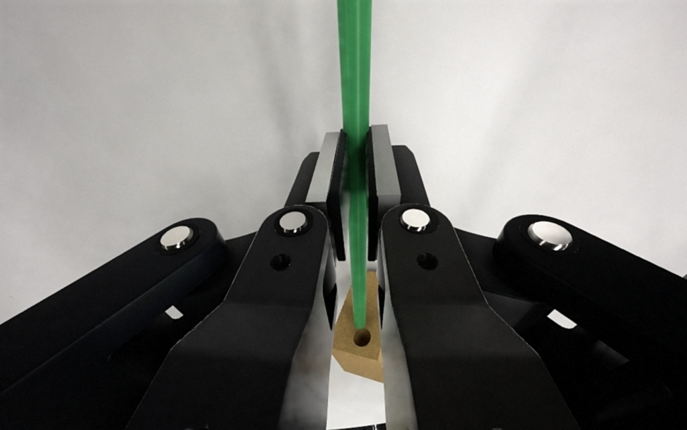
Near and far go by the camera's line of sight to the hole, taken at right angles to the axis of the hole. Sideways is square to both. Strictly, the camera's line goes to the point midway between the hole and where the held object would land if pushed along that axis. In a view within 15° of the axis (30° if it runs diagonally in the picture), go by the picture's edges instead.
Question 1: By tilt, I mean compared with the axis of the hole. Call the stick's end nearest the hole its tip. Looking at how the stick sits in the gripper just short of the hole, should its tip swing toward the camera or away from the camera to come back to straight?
Its tip should swing 11.8° toward the camera.

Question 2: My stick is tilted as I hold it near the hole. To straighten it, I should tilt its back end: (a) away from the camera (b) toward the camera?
a

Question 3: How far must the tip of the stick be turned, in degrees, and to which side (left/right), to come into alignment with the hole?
11.1 degrees, right

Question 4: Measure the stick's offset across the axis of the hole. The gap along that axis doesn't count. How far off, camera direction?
6.9 mm too far from the camera.

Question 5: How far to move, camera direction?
6.9 mm toward the camera.
